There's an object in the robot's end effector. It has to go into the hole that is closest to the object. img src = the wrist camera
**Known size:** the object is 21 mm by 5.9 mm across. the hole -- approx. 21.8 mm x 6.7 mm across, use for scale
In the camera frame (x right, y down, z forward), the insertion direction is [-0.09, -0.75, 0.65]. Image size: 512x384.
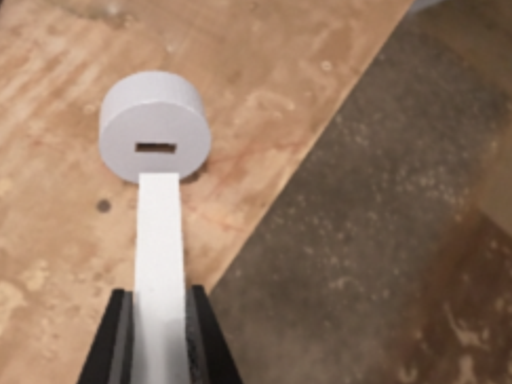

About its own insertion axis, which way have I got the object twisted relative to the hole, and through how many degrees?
Counterclockwise, through 8 degrees.
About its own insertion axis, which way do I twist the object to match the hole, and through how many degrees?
Clockwise, through 8 degrees.
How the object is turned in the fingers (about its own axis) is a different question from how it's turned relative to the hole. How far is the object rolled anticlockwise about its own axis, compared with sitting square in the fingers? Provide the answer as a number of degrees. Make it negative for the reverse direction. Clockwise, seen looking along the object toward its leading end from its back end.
0
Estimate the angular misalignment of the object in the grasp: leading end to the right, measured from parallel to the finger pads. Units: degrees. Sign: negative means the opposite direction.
1
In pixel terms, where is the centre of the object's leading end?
(159, 177)
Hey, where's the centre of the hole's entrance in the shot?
(155, 147)
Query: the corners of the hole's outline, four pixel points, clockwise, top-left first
(137, 142), (174, 144), (173, 152), (136, 151)
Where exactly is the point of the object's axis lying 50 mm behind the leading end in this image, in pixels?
(159, 256)
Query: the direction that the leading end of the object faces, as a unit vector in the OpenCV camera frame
[-0.02, -0.75, 0.66]
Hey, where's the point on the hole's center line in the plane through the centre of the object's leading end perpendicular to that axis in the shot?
(158, 177)
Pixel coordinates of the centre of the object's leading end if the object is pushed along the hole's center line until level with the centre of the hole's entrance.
(156, 147)
